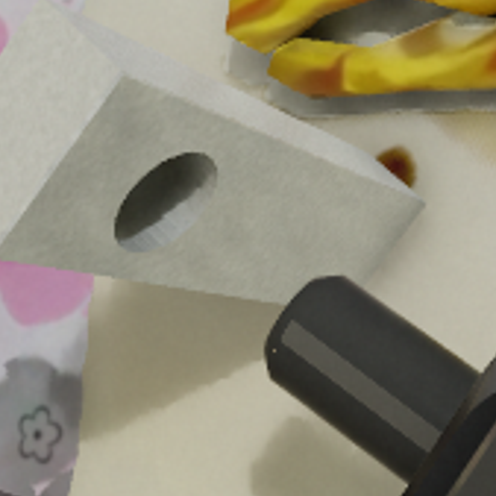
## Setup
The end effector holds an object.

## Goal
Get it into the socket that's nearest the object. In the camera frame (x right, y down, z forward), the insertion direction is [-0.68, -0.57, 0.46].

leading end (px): (293, 315)
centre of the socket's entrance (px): (167, 203)
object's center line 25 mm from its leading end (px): (426, 414)
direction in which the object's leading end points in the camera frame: [-0.80, -0.54, 0.26]
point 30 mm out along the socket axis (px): (283, 320)
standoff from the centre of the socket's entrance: 31 mm
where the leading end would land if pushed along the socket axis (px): (173, 196)
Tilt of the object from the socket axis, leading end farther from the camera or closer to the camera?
closer
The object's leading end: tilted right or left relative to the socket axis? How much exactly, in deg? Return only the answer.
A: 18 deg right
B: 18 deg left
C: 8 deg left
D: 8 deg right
C
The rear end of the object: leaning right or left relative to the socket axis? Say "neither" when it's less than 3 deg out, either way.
right
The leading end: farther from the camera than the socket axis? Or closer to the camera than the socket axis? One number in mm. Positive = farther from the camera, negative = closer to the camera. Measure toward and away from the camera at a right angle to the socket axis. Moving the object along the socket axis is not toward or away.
0
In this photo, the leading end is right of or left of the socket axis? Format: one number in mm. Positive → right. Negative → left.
2
